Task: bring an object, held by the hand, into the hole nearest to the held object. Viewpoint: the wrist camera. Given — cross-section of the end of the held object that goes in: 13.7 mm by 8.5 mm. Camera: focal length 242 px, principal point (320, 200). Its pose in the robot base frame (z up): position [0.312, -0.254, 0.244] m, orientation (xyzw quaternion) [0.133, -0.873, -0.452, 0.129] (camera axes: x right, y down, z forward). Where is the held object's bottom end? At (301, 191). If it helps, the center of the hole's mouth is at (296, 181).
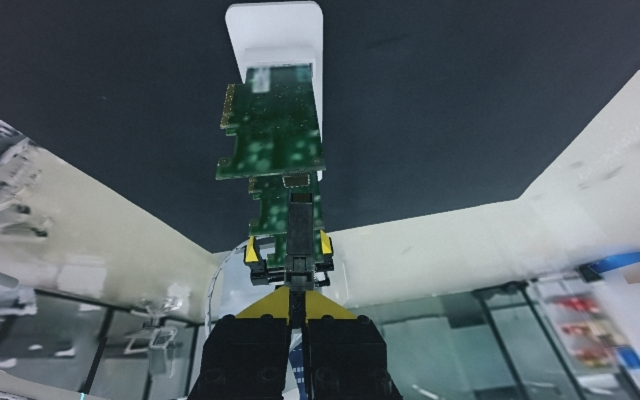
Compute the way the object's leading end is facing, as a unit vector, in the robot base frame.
[-0.08, -0.03, -1.00]
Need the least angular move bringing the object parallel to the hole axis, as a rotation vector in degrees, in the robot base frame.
[2, -5, 0]
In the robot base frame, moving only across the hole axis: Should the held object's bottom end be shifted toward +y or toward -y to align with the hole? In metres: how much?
+y, 0.0007 m
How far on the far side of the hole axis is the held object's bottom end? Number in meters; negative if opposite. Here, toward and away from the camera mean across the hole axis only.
0.0002
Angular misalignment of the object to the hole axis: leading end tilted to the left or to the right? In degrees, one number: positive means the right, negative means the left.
5
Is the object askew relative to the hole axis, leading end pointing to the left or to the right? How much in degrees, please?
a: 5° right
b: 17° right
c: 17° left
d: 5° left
a
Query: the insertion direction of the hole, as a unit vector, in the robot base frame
[0.00, 0.00, -1.00]
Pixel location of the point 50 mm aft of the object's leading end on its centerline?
(299, 279)
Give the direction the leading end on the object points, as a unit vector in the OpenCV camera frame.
[-0.02, -0.83, 0.56]
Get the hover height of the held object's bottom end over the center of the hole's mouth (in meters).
0.0079 m
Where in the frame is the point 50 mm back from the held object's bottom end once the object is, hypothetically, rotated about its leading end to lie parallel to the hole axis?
(308, 278)
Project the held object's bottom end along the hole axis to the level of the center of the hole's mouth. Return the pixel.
(301, 181)
